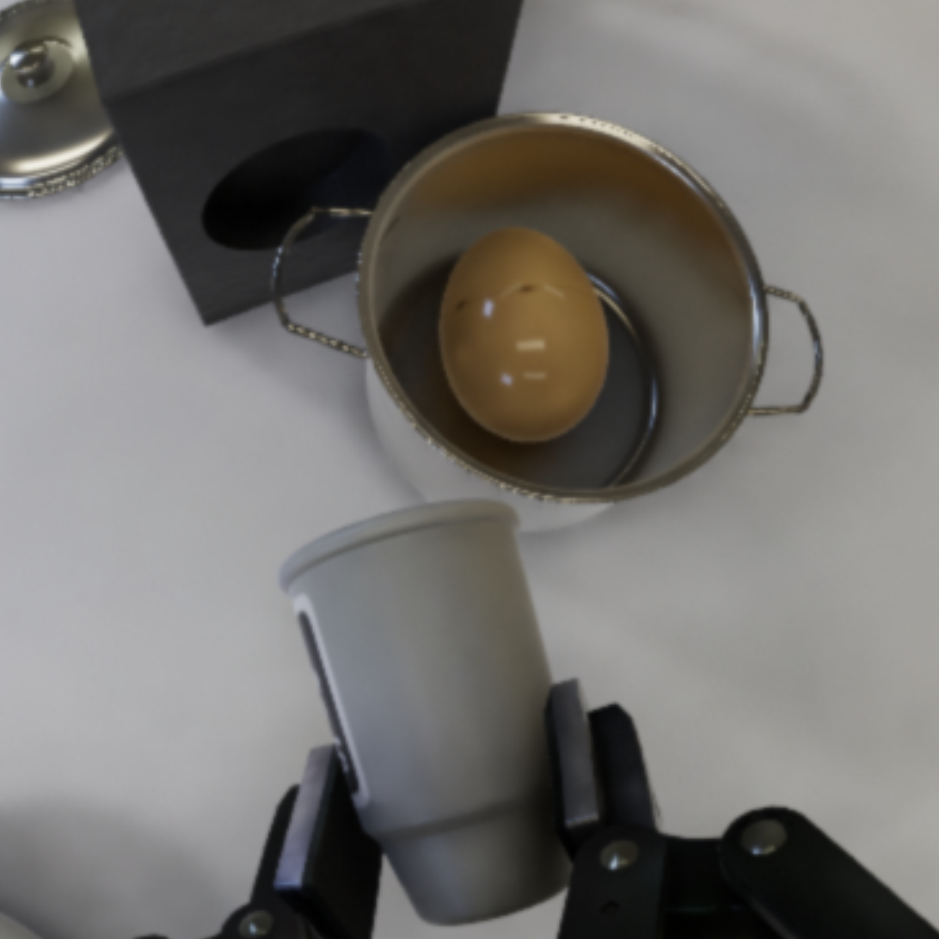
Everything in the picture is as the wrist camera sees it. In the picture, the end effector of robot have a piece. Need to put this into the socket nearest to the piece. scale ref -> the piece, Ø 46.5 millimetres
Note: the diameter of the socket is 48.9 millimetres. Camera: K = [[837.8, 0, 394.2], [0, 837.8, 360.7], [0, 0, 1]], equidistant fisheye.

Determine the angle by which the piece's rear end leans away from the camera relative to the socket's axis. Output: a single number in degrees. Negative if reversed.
-10
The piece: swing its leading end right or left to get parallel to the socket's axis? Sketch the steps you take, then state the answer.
Leading end at (396, 541)
50 mm back along its center line: (469, 800)
If it were straight, that would be at (501, 782)
The difference has a component of 33.9 px left
At about 5.57 px/mm, that's 33.9 / 5.57 = 6.1 mm
Its rear end leans asin(6.1 / 50) = 7° that way, so its leading end points right
=> Left
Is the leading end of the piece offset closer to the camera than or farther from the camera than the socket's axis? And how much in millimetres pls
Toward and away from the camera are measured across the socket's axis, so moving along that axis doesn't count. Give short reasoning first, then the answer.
Leading end at (396, 541), socket at (298, 193)
Gap along the axis ≈ 86.7 mm
Pushed straight in, it lands at (243, 168)
Its miss has a component of 44.0 px closer to the camera
Scale that way ≈ 2.23 px/mm
Offset = 44.0 / 2.23 = 19.7 mm
=> 19.7 mm closer
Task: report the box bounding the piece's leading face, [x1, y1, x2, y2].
[277, 492, 512, 580]
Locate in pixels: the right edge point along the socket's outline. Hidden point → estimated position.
(392, 156)
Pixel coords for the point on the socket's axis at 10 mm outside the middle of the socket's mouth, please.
(313, 227)
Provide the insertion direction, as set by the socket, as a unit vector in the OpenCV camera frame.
[-0.39, -0.88, 0.29]
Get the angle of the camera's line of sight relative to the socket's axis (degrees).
60
